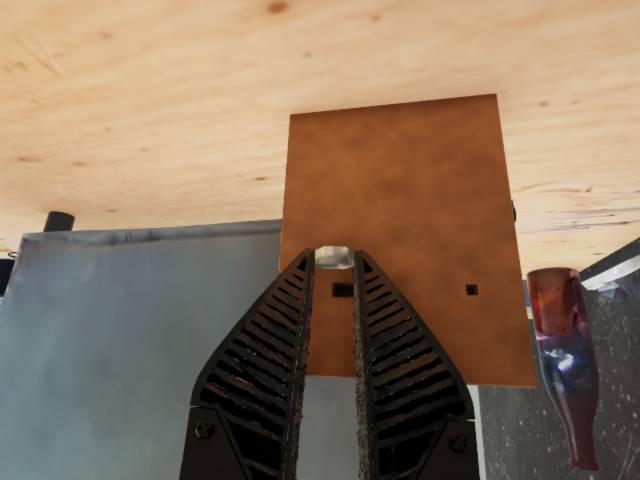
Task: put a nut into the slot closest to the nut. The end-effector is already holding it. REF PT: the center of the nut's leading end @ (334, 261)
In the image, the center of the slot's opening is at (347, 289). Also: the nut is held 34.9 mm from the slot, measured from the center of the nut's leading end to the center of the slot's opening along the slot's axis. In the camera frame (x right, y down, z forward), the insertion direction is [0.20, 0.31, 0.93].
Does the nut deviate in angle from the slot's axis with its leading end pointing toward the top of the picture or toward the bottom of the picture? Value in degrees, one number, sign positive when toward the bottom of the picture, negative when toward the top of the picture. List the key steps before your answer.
Leading end at (334, 261)
10 mm back along its center line: (334, 254)
If it were straight, that would be at (329, 254)
The difference has a component of 1.0 px toward the bottom of the picture
At about 2.99 px/mm, that's 1.0 / 2.99 = 0.3 mm
Its tail end leans asin(0.3 / 10) = 2° that way, so its leading end points toward the top of the picture
Answer: -2
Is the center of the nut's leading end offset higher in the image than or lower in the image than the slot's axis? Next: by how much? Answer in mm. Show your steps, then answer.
Leading end at (334, 261), slot at (347, 289)
Gap along the axis ≈ 34.9 mm
Pushed straight in, it lands at (347, 281)
Its miss has a component of 8.1 px toward the top of the picture
Scale that way ≈ 2.26 px/mm
Offset = 8.1 / 2.26 = 3.6 mm
Answer: 3.6 mm higher
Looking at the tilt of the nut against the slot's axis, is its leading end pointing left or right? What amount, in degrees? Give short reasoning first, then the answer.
Leading end at (334, 261)
10 mm back along its center line: (334, 254)
If it were straight, that would be at (329, 254)
The difference has a component of 5.7 px right
At about 3.07 px/mm, that's 5.7 / 3.07 = 1.9 mm
Its tail end leans asin(1.9 / 10) = 11° that way, so its leading end points left
Answer: 11 deg left
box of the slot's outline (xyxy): [331, 282, 363, 296]
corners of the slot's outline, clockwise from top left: (331, 282), (363, 282), (363, 296), (331, 296)
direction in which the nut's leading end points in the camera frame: [0.02, 0.28, 0.96]
